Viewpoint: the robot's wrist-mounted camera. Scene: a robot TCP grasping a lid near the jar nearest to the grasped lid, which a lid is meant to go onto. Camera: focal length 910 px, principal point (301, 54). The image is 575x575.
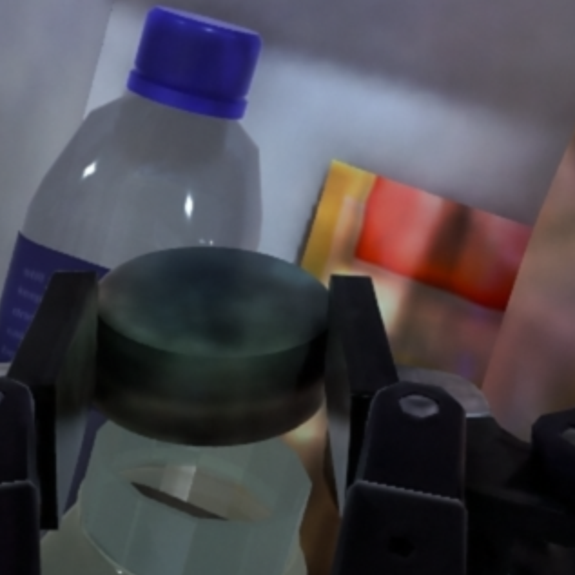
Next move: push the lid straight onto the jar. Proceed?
No. Swing the lid's upper end 10 degrees right and 6 degrees away from the camera, pivoting on its leading end. Shift the lid 0.4 cm right and 0.5 cm toward the camera. Then guide it straight on.
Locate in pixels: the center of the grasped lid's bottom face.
(207, 374)
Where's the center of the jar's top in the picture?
(205, 457)
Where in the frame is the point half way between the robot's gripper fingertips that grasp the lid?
(212, 326)
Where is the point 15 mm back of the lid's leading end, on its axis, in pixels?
(214, 297)
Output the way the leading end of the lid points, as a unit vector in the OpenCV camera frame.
[-0.10, 0.98, 0.16]
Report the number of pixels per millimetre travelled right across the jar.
5.6
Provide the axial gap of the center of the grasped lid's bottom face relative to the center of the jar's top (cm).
1.2 cm
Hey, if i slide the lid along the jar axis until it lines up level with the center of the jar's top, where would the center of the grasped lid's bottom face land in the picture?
(190, 437)
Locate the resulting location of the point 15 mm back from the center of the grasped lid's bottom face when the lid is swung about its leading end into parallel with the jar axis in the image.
(229, 296)
